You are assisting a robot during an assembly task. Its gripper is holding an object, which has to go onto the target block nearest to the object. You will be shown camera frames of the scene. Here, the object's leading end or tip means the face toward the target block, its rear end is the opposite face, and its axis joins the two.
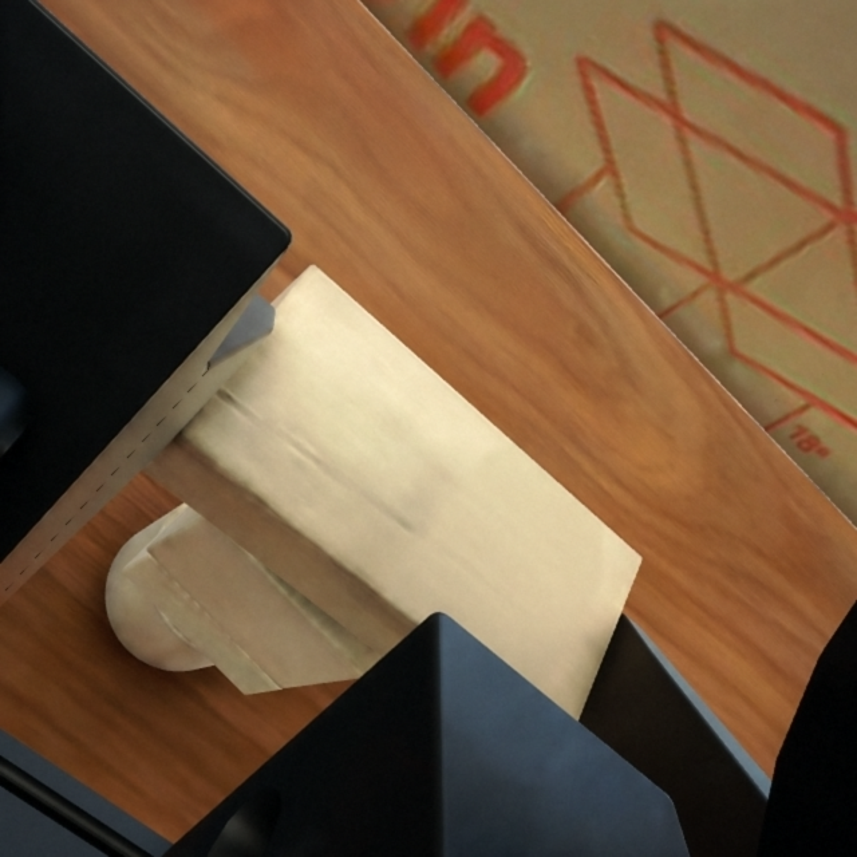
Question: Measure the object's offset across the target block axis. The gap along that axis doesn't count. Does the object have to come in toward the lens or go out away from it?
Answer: in
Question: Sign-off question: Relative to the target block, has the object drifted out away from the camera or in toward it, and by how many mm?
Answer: Out away from the camera, 2 mm
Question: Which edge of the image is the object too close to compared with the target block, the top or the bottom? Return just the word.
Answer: bottom
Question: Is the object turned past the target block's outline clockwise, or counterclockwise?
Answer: counterclockwise
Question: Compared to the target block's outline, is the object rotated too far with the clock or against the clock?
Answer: against
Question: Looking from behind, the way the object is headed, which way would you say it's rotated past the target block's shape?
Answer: Counterclockwise.
